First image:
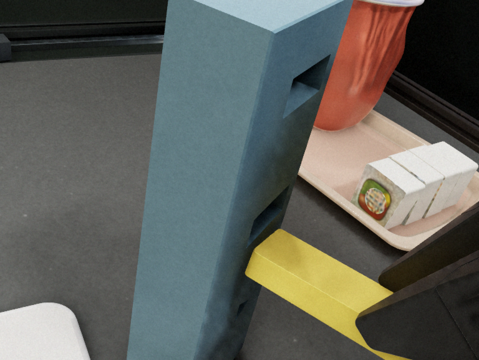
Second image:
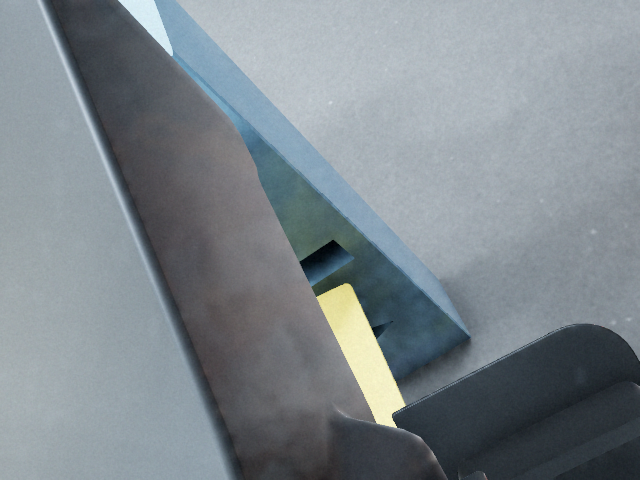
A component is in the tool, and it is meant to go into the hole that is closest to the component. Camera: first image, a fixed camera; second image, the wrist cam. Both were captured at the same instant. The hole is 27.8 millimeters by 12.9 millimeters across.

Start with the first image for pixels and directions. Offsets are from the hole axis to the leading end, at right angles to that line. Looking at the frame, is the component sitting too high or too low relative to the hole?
Too low
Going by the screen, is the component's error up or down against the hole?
The error is down on the screen.
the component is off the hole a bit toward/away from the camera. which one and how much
away, 5 mm
